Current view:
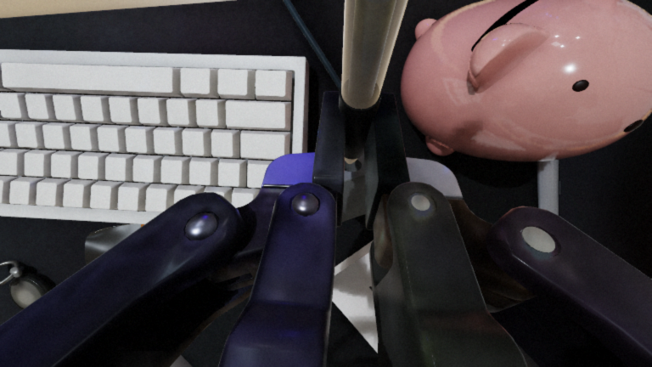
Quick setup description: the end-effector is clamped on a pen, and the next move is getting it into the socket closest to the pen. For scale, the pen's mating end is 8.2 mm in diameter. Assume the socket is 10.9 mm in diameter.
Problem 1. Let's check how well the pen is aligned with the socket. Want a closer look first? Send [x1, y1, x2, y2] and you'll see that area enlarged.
[270, 70, 400, 200]
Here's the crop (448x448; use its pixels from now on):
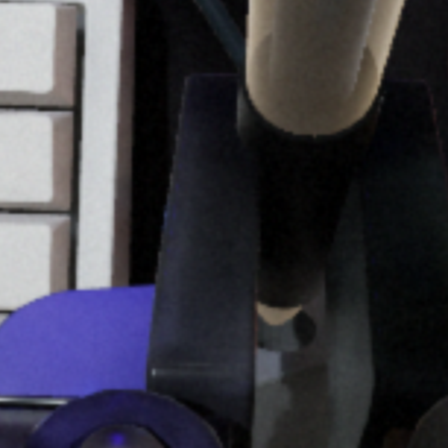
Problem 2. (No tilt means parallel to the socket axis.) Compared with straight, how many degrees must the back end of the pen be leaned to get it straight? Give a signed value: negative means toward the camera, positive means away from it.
+33°
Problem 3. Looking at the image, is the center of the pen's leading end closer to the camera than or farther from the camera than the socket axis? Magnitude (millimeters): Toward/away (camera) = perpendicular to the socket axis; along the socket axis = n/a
closer, 3.5 mm
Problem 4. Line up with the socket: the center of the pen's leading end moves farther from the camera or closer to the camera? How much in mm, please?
farther, 3.5 mm
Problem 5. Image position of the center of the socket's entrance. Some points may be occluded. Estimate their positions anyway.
(278, 327)
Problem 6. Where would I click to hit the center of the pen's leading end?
(275, 312)
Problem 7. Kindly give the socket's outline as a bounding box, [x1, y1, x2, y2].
[241, 303, 316, 352]
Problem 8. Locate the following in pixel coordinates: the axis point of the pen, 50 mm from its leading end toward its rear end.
(306, 115)
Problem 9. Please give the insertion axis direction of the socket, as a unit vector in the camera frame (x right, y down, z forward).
[-0.01, 0.72, 0.70]
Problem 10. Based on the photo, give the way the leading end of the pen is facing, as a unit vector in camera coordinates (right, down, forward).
[0.05, 0.22, 0.97]
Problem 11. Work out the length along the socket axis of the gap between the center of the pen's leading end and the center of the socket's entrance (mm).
5.5 mm
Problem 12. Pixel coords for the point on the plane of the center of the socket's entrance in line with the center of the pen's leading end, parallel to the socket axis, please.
(272, 342)
